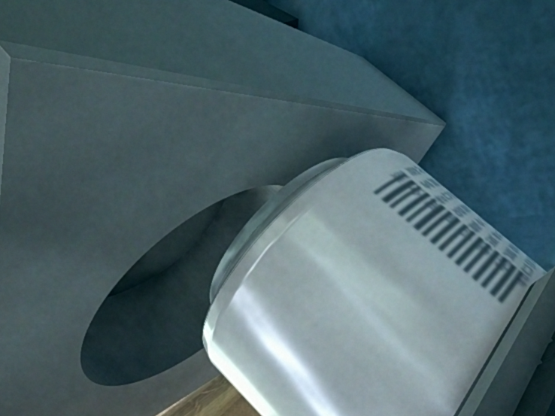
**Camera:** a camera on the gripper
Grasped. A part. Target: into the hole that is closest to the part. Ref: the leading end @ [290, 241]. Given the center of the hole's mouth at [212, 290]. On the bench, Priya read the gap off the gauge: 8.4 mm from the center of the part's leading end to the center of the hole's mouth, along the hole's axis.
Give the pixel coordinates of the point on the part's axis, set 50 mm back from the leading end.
[445, 386]
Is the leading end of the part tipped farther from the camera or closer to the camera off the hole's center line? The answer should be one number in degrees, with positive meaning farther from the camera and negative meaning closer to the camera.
0
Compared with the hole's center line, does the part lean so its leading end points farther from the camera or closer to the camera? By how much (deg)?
0 degrees
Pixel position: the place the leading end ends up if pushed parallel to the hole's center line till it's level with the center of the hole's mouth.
[266, 219]
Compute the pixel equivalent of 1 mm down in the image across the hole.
3.9
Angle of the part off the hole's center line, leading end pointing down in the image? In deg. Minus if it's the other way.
0
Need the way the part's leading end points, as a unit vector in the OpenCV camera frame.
[-0.72, -0.67, 0.17]
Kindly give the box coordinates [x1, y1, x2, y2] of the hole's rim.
[80, 185, 304, 385]
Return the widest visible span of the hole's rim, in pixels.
280 px
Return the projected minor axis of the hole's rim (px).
111 px
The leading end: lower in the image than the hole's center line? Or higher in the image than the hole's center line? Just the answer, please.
higher
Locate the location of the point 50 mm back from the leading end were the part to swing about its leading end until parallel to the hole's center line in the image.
[445, 385]
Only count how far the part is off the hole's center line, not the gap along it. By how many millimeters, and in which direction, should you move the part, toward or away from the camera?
8.5 mm away from the camera
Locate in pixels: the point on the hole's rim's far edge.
[248, 310]
